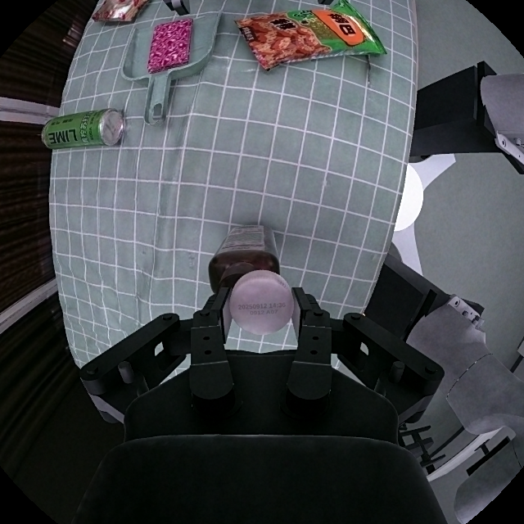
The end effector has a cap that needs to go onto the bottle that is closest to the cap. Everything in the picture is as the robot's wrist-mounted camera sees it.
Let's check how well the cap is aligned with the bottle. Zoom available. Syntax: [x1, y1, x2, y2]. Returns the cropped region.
[190, 220, 350, 380]
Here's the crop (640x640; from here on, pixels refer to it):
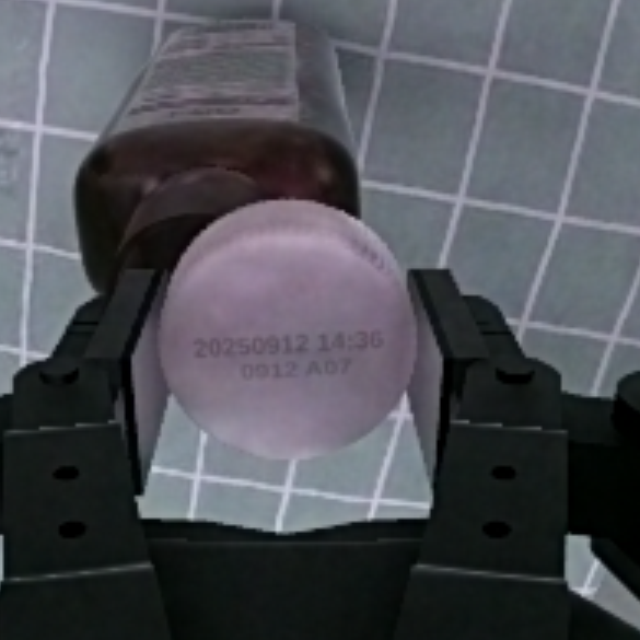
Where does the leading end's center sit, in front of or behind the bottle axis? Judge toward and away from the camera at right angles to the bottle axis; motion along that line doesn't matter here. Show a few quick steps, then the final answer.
Leading end at (287, 315), bottle at (200, 301)
Gap along the axis ≈ 7.4 mm
Pushed straight on, it lands at (288, 295)
Its miss has a component of 16.0 px toward the viewer
Scale that way ≈ 4.92 px/mm
Offset = 16.0 / 4.92 = 3.3 mm
So: in front
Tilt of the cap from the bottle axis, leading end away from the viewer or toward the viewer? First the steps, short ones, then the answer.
Leading end at (287, 315)
10 mm back along its center line: (287, 339)
If it were straight, that would be at (287, 344)
The difference has a component of 5.5 px toward the viewer
At about 5.33 px/mm, that's 5.5 / 5.33 = 1.0 mm
Its back end leans asin(1.0 / 10) = 6° that way, so its leading end points away from the viewer
So: away
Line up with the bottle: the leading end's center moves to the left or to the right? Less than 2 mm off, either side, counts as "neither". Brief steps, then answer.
Leading end at (287, 315), bottle at (200, 301)
Gap along the axis ≈ 7.4 mm
Pushed straight on, it lands at (288, 295)
Its miss has a component of 86.5 px to the right
Scale that way ≈ 5.6 px/mm
Offset = 86.5 / 5.6 = 15.4 mm
So: left
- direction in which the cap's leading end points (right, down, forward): [0.00, -0.24, 0.97]
